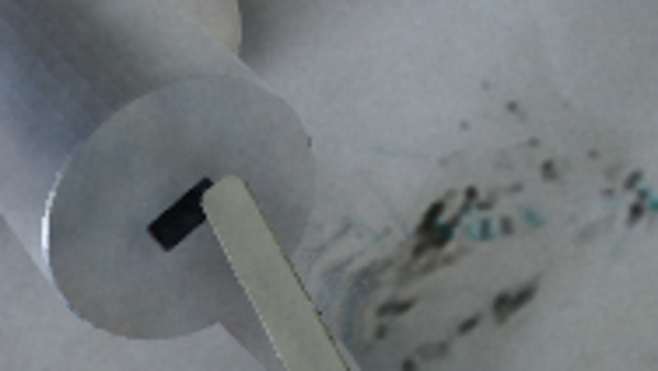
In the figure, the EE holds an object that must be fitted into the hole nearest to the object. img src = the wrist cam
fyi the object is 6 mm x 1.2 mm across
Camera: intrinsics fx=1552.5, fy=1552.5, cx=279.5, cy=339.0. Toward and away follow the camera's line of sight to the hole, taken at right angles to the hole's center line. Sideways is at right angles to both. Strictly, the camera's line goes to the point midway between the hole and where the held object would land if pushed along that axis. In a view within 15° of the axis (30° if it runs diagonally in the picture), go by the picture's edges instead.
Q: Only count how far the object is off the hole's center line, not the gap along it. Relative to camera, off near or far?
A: Near
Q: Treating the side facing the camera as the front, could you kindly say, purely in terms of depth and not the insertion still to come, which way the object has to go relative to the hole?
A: Toward the back
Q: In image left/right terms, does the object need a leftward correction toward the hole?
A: Yes
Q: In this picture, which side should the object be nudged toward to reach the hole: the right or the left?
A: It should be nudged toward the left.
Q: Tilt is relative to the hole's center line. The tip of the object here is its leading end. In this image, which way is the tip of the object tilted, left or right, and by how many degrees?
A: Right, 11 degrees
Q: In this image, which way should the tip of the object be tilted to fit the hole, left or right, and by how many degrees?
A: Left, 11 degrees
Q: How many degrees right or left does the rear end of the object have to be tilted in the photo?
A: 11° right.
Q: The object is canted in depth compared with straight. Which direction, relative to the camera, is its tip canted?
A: Toward the camera
